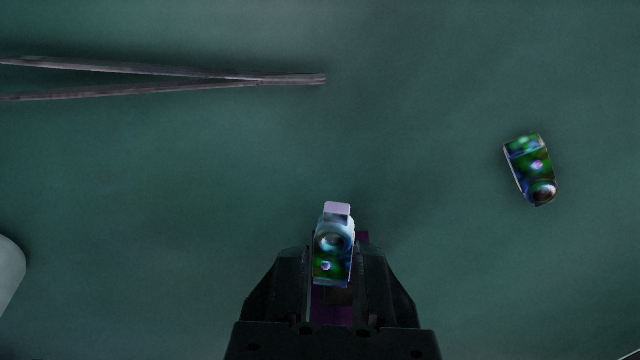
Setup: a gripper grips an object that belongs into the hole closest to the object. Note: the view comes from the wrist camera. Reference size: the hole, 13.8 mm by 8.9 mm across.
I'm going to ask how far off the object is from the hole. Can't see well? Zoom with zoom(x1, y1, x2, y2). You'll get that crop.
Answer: zoom(240, 180, 390, 330)
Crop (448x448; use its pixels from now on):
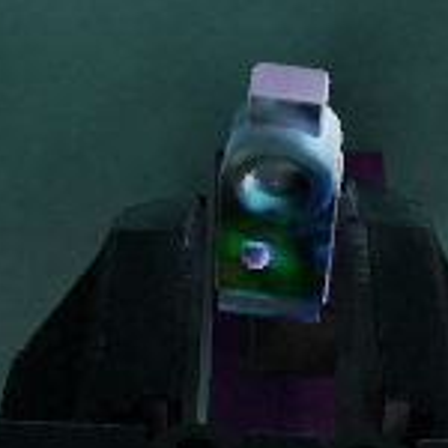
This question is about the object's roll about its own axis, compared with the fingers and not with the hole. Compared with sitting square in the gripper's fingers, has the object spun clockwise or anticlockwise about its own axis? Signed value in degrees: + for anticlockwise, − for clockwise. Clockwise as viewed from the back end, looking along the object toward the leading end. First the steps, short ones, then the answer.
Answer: Across its leading end, its midline runs from x=219, y=283 to x=324, y=297
Square in the fingers, that would run from x=219, y=287 to x=324, y=293
So it's rolled about 6° clockwise
Answer: -6
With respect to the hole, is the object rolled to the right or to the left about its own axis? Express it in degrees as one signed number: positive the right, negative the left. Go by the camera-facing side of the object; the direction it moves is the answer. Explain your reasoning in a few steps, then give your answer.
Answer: Across its leading end, its midline runs from x=219, y=283 to x=324, y=297
Matched to the hole, that would run from x=219, y=288 to x=324, y=292
So it's rolled about 8° to the left
Answer: -8
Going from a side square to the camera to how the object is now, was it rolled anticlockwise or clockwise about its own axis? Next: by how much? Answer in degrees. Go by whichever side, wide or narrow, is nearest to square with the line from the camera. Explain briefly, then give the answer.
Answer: Across its leading end, its midline runs from x=219, y=283 to x=324, y=297
Square to the camera, that would run from x=219, y=285 to x=324, y=294
So it's rolled about 4° clockwise
Answer: 4° clockwise
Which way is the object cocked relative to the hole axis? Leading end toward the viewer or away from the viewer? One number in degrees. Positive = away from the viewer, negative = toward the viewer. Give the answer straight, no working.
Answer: 1
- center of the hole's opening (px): x=307, y=340
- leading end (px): x=271, y=290
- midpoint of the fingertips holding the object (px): x=274, y=208
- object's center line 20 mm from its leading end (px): x=281, y=174
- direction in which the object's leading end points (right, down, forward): [-0.04, 0.76, 0.65]
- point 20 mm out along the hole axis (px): x=315, y=231
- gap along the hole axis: 9.5 mm
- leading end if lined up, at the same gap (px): x=311, y=290
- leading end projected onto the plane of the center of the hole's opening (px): x=269, y=340
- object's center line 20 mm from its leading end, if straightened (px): x=277, y=172
